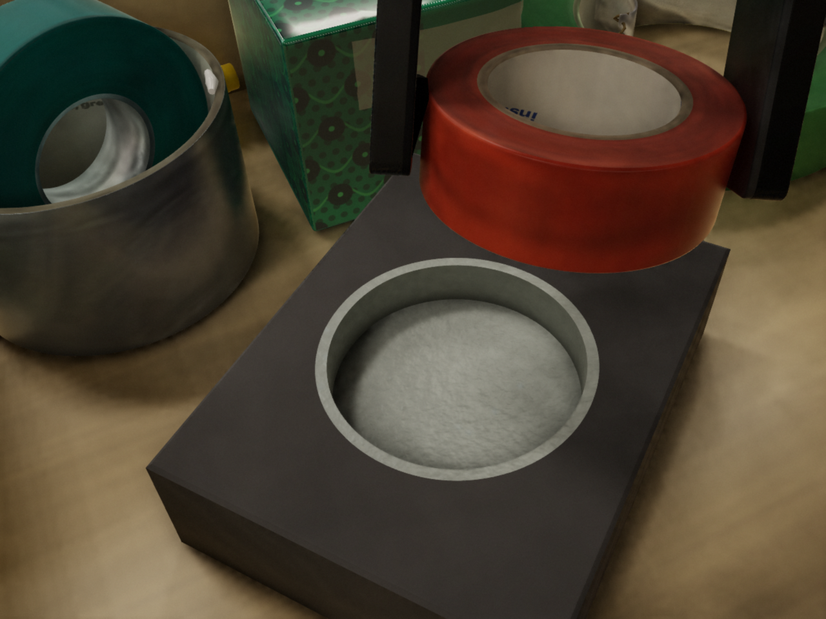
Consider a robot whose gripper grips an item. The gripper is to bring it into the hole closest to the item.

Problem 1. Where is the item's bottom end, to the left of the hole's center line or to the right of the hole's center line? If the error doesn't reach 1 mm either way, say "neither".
right
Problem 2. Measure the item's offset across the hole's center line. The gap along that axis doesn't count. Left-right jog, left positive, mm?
19.0 mm
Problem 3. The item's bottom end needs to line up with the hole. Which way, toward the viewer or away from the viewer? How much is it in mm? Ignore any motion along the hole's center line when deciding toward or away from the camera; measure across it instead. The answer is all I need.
9.7 mm toward
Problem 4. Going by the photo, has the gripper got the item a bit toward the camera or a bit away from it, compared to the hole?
A bit away from the camera, 9.7 mm.
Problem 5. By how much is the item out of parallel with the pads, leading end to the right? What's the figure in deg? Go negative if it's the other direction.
0.3
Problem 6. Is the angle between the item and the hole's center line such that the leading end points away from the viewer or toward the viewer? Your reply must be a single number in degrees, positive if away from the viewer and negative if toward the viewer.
-9.0
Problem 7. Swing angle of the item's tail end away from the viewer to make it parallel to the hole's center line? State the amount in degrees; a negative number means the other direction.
-9.0
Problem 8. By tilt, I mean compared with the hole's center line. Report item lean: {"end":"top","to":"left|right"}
{"end":"top","to":"right"}
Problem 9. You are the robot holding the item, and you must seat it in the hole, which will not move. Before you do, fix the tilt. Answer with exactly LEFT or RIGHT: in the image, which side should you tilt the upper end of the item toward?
LEFT
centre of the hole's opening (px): [456, 357]
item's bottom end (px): [566, 185]
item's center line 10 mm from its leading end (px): [575, 136]
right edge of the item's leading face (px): [716, 201]
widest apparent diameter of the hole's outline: 260 px
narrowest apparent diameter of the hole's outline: 203 px
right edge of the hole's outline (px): [588, 366]
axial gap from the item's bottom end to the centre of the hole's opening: 39.4 mm
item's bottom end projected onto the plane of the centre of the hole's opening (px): [548, 328]
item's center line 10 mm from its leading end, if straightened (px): [571, 140]
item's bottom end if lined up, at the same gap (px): [456, 215]
